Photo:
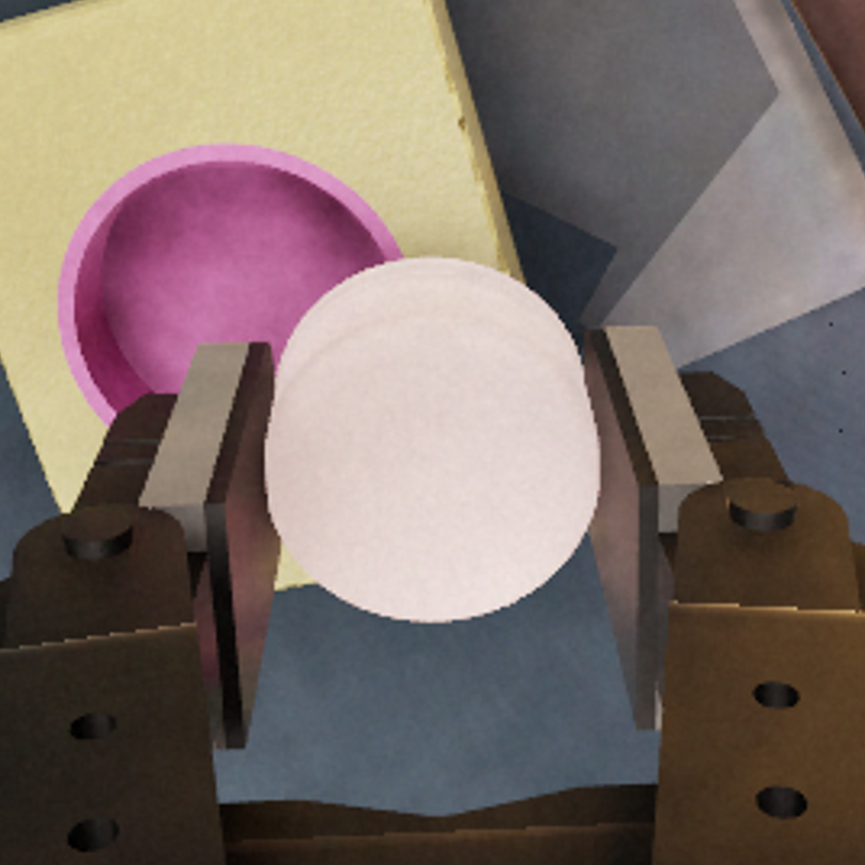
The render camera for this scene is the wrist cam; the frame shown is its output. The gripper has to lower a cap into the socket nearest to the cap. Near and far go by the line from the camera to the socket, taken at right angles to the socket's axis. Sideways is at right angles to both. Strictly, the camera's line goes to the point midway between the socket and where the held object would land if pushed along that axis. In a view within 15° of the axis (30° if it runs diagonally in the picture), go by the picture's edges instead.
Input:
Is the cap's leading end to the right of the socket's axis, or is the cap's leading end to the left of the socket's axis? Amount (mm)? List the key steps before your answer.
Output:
Leading end at [430, 403], socket at [237, 322]
Gap along the axis ≈ 3.1 mm
Pushed straight in, it lands at [433, 392]
Its miss has a component of 207.9 px right
Scale that way ≈ 9.62 px/mm
Offset = 207.9 / 9.62 = 21.6 mm
=> 21.6 mm right

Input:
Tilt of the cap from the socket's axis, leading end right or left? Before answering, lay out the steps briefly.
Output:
Leading end at [430, 403]
10 mm back along its center line: [431, 446]
If it were straight, that would be at [421, 443]
The difference has a component of 11.0 px right
At about 10.31 px/mm, that's 11.0 / 10.31 = 1.1 mm
Its tail end leans asin(1.1 / 10) = 6° that way, so its leading end points left
=> Left

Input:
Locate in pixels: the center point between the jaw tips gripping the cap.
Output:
[432, 452]

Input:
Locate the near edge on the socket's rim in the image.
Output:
[293, 173]

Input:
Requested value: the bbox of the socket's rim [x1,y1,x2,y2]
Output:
[75, 160, 402, 473]

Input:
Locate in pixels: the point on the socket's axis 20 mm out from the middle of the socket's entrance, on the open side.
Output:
[193, 394]

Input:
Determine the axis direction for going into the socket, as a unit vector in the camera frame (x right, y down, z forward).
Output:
[0.06, -0.30, 0.95]

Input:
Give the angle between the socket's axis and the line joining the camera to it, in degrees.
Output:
23

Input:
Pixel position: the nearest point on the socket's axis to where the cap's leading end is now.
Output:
[231, 332]

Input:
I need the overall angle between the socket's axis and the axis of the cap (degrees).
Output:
6
